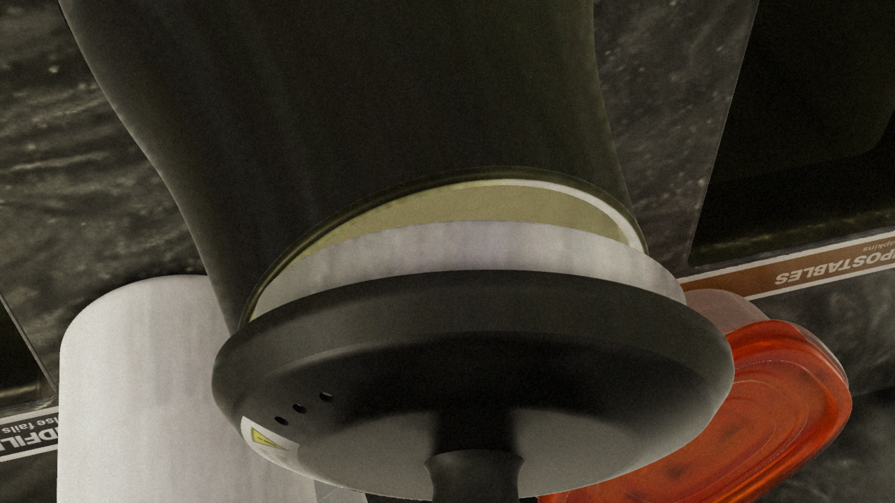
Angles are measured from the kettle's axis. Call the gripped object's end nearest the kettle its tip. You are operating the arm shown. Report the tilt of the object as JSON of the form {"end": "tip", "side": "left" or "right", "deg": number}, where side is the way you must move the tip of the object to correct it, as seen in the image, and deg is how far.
{"end": "tip", "side": "left", "deg": 15.5}

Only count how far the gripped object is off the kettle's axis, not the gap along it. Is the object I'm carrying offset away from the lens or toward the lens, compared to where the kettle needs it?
It's offset toward the lens.

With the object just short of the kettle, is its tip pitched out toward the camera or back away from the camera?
Out toward the camera
